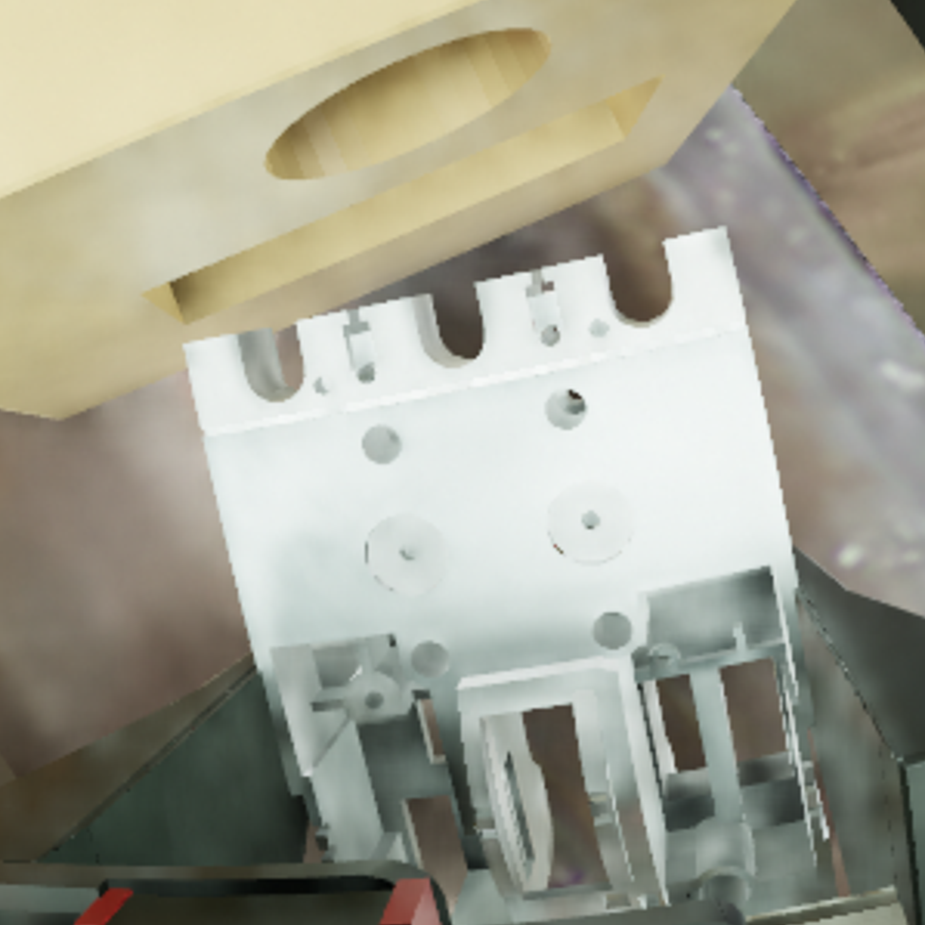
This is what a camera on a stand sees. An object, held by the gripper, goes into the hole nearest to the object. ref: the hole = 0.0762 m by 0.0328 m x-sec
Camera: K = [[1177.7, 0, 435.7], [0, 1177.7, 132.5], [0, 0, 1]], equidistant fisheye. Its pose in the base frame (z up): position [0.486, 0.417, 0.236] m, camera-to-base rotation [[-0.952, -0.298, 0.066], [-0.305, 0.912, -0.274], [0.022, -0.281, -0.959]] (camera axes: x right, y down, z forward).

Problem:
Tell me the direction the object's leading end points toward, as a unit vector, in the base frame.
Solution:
[0.50, -0.86, 0.14]
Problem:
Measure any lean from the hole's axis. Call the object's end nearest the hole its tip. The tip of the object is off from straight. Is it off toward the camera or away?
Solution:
toward
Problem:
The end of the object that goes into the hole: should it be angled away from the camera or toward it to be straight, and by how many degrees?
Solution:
Away from the camera, 7°
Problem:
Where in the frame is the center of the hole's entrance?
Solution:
[409, 208]
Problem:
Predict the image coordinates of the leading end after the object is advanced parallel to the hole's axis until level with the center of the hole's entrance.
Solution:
[426, 205]
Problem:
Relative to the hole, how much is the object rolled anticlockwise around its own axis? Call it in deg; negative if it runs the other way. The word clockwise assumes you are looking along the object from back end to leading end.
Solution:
15
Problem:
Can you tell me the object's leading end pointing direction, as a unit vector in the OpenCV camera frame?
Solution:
[-0.21, -0.97, 0.14]
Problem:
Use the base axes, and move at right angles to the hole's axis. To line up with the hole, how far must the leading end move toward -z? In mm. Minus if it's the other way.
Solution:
-2.3
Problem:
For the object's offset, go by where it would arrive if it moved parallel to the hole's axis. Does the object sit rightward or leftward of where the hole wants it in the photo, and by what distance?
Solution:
Rightward, 2.4 mm
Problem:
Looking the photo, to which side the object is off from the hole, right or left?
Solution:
Right
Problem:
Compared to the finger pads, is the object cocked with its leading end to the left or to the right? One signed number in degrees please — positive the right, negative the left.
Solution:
-1
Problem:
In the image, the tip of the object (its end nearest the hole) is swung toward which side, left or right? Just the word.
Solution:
right
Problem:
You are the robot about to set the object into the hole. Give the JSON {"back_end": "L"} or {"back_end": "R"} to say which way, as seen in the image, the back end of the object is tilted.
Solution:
{"back_end": "L"}
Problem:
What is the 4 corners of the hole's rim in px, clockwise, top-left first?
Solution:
[139, 293], [667, 72], [625, 139], [185, 325]
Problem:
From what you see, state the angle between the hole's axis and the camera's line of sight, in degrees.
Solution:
78
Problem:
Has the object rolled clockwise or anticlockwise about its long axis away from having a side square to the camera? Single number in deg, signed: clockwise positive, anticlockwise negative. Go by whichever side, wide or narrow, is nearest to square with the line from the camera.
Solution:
-10
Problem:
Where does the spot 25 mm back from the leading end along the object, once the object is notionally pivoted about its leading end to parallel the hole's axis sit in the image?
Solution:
[534, 445]
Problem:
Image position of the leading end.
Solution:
[462, 286]
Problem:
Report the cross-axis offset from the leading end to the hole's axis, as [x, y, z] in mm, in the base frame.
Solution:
[2.0, 1.7, 2.3]
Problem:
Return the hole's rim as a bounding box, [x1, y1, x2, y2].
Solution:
[139, 72, 667, 325]
